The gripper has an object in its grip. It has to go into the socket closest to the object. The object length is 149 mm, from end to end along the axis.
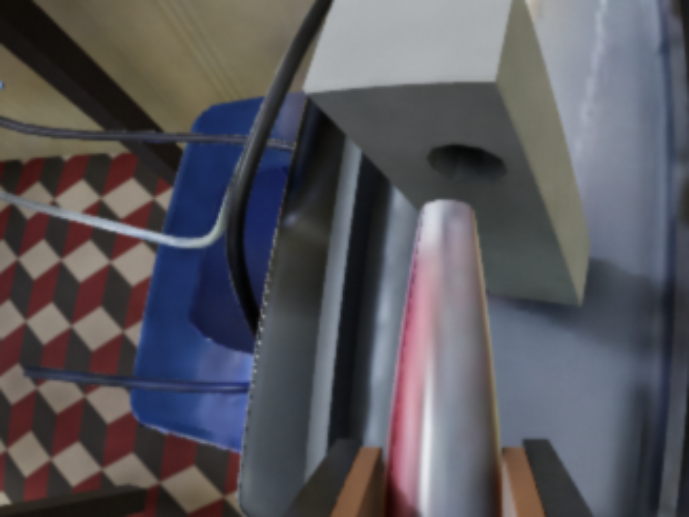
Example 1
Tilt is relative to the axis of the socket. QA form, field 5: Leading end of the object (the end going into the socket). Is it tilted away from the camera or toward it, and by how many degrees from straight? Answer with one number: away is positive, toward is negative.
3°
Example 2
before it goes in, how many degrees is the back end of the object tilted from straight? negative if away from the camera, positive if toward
+3°
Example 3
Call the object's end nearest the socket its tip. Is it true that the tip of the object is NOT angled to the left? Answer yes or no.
no
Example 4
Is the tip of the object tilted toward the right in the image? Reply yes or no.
no
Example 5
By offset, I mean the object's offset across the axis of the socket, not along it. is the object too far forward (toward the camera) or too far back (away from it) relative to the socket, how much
too far back, 2.9 mm
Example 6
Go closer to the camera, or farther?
Closer.
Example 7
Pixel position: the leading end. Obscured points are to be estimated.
(447,211)
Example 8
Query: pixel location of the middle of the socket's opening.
(466,164)
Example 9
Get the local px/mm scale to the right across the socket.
6.9
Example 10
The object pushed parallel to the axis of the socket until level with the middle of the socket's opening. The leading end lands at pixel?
(455,170)
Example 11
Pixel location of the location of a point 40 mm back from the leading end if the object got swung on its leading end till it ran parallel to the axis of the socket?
(396,478)
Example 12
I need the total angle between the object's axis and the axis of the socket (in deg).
10°
